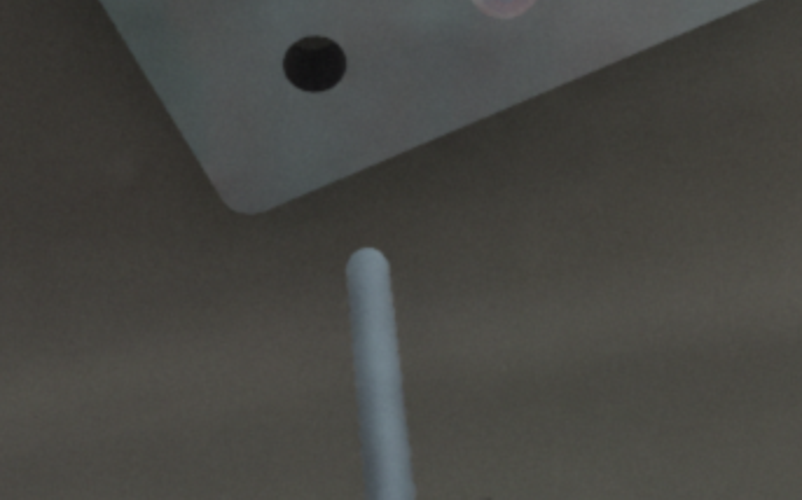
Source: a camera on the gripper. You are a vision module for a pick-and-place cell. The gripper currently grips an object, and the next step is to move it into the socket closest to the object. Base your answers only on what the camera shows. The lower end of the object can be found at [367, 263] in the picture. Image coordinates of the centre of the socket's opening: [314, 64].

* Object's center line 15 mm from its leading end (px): [379, 387]
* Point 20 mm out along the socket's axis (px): [321, 174]
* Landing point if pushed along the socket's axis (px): [349, 82]
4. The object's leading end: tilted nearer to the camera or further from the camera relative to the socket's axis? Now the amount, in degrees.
Nearer, 1°
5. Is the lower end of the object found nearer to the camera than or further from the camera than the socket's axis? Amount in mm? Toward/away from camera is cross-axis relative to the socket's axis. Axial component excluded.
Further, 2.2 mm
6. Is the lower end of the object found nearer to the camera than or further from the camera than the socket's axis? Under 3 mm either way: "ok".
ok
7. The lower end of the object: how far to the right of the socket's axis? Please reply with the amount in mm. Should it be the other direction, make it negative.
3.1
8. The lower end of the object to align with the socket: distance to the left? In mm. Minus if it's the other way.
3.1
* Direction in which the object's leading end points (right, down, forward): [-0.04, -0.46, 0.89]
